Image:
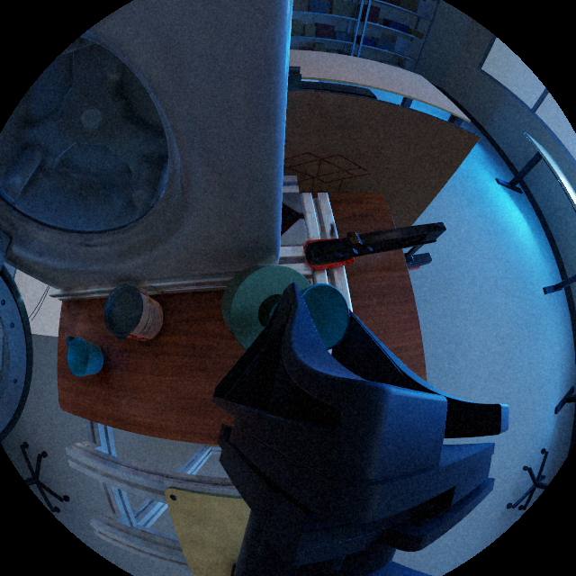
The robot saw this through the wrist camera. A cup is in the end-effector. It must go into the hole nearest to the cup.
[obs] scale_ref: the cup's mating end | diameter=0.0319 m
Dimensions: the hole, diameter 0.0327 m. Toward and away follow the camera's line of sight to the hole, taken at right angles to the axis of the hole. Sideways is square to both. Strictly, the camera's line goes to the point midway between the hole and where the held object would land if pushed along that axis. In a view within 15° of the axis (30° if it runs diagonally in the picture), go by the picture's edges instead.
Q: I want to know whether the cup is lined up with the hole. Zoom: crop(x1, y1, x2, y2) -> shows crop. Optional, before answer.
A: crop(230, 270, 340, 380)
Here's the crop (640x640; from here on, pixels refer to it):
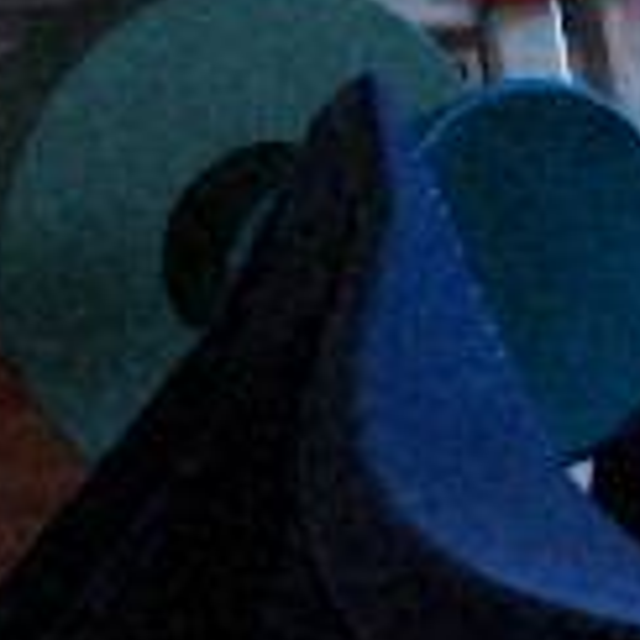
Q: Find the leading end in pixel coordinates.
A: (311, 275)
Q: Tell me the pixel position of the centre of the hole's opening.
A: (269, 253)
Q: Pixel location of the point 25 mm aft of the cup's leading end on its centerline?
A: (404, 275)
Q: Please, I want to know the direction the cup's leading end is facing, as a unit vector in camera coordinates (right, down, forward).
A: [-0.45, 0.11, 0.88]
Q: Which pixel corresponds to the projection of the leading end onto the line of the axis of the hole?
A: (308, 273)
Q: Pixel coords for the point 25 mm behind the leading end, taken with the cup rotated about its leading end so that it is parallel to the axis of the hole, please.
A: (397, 320)
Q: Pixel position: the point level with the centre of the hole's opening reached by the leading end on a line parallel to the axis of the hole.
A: (273, 255)
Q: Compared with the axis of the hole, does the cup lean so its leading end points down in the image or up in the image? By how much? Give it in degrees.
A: 12 deg down
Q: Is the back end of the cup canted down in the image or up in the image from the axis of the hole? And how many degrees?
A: 12 deg up
